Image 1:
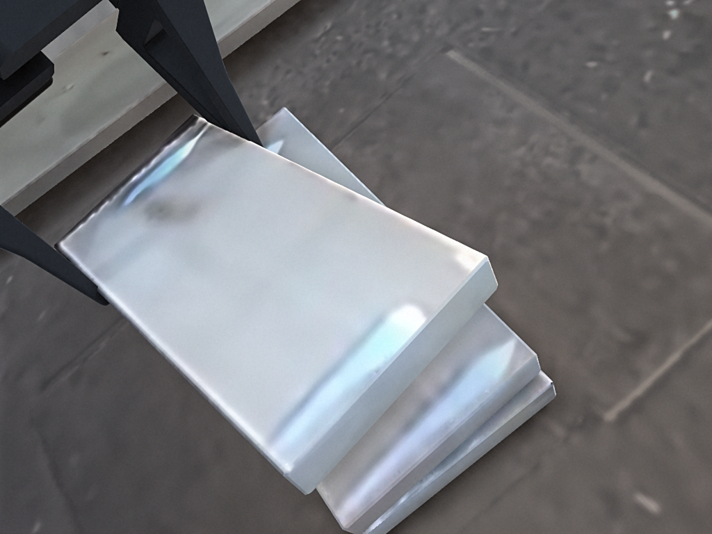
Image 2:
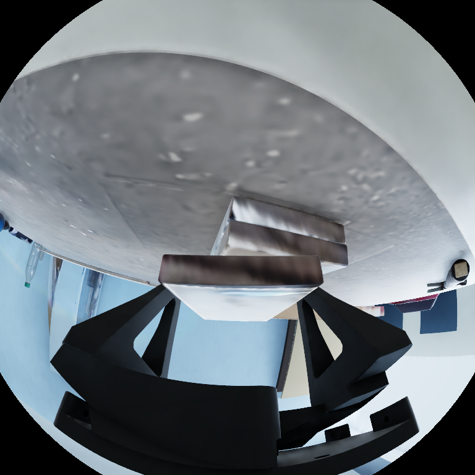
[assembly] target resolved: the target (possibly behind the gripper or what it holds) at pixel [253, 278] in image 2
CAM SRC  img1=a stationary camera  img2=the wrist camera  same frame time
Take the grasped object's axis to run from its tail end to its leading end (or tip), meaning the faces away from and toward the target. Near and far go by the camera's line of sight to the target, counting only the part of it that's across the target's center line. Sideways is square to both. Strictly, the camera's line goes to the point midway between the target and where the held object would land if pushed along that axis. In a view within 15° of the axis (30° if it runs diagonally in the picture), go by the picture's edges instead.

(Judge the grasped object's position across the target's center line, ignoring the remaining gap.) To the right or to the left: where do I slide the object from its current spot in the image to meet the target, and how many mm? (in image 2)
To the right, 12.2 mm
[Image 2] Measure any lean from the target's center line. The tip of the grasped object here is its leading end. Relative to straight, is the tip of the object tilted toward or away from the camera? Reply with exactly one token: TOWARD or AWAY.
AWAY
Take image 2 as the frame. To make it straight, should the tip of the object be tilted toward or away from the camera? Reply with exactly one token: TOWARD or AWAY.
TOWARD
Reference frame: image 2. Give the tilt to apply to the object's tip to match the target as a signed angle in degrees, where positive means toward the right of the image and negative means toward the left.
+6°
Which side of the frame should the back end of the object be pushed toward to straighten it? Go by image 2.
Left
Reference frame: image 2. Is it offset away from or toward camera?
Toward
